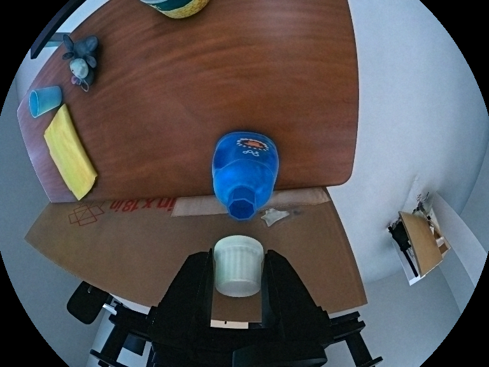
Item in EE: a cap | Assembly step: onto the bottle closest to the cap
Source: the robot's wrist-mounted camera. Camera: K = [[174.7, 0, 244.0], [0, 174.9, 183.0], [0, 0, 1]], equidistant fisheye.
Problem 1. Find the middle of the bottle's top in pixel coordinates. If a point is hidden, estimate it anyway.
(241, 209)
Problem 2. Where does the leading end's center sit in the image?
(238, 249)
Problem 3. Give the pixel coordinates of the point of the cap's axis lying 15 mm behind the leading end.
(238, 273)
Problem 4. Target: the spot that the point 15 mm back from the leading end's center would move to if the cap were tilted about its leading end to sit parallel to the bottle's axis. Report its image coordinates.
(236, 273)
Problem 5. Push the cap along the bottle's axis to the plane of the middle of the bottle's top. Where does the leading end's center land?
(242, 209)
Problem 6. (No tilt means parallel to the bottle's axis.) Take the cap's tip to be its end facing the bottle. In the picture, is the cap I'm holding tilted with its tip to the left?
Yes
